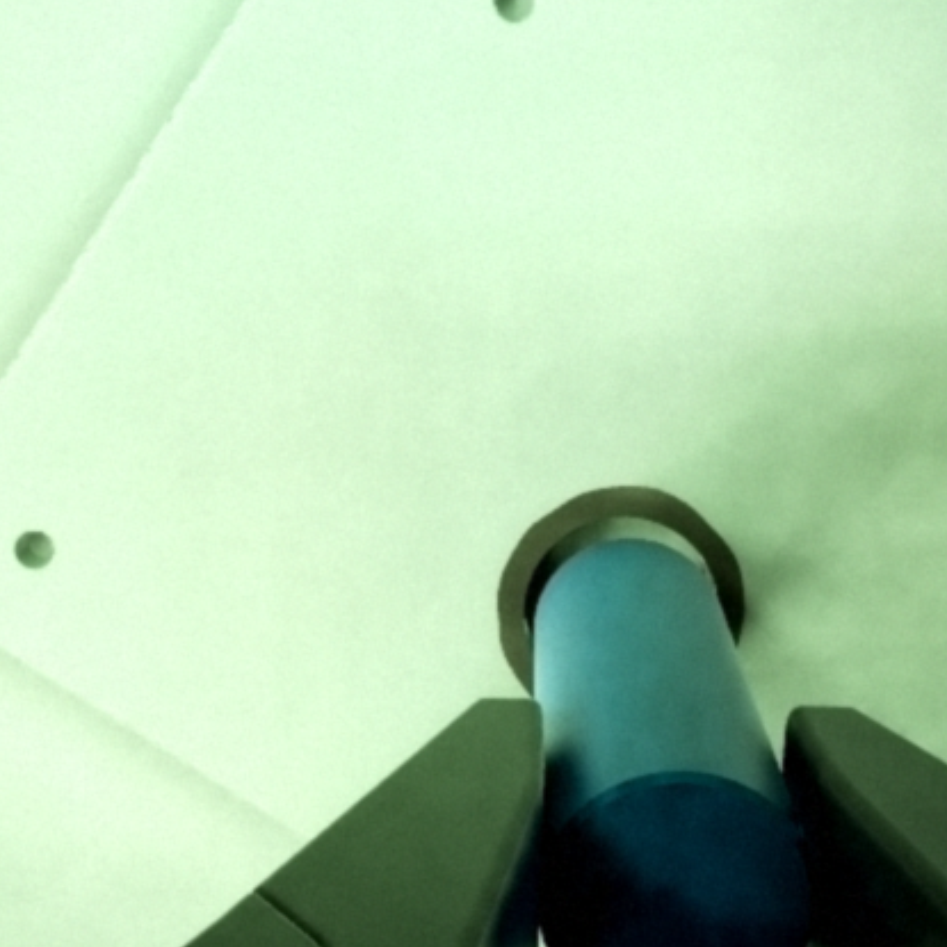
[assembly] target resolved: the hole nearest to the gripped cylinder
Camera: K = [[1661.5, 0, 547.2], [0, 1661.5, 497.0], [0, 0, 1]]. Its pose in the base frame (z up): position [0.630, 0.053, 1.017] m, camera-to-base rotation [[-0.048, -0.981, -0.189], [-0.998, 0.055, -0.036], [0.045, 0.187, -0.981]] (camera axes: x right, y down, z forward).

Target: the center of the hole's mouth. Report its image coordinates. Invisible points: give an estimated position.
(621, 612)
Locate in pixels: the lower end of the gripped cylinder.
(628, 627)
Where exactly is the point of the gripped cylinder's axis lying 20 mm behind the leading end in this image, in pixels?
(643, 712)
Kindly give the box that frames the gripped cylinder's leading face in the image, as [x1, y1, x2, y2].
[534, 536, 722, 715]
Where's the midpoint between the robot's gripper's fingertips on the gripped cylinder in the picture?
(639, 781)
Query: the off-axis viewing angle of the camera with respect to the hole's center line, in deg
16
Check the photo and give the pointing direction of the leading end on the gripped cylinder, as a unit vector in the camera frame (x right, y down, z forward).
[-0.01, -0.24, 0.97]
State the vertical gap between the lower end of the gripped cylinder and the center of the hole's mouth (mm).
4.2
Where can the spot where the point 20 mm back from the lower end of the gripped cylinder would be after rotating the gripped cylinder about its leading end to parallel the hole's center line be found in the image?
(653, 698)
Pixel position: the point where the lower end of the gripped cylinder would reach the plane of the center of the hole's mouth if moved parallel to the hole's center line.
(623, 614)
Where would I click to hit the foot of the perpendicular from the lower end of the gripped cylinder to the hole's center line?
(625, 625)
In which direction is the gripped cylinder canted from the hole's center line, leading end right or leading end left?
Right
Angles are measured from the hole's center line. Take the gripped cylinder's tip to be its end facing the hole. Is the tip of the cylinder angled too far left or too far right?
Too far right
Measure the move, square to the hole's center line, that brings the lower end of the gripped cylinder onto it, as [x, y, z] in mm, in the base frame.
[0.2, 0.2, 0.0]
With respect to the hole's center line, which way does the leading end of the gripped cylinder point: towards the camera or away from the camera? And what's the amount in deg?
2° towards
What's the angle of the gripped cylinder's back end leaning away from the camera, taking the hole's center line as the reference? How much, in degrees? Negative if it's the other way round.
2
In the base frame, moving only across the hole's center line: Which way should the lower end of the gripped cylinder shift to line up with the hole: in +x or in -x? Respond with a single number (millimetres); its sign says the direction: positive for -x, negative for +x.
-0.2
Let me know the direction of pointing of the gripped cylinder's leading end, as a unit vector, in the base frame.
[0.05, -0.04, -1.00]
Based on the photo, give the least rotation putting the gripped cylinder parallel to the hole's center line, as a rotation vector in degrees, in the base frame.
[2, 3, 0]
